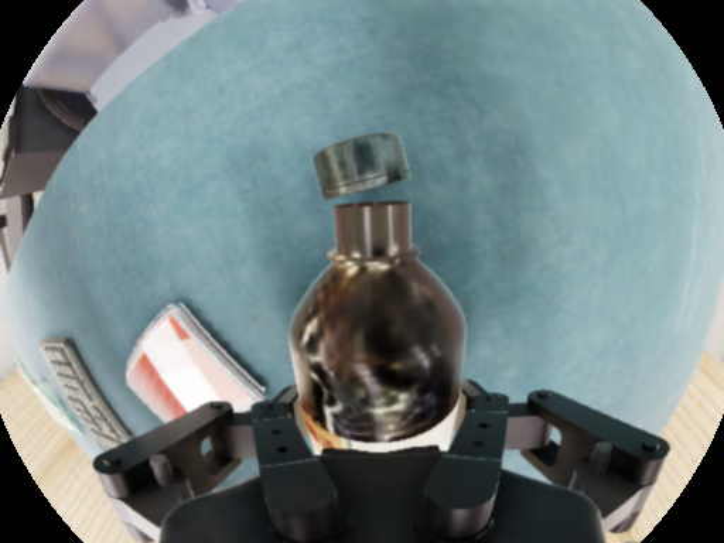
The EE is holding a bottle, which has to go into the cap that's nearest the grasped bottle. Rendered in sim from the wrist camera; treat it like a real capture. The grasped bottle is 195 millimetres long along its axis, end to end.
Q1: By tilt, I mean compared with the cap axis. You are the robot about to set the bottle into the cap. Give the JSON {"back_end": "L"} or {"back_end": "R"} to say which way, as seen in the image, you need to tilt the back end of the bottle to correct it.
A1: {"back_end": "R"}

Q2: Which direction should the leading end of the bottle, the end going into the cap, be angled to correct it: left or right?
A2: left
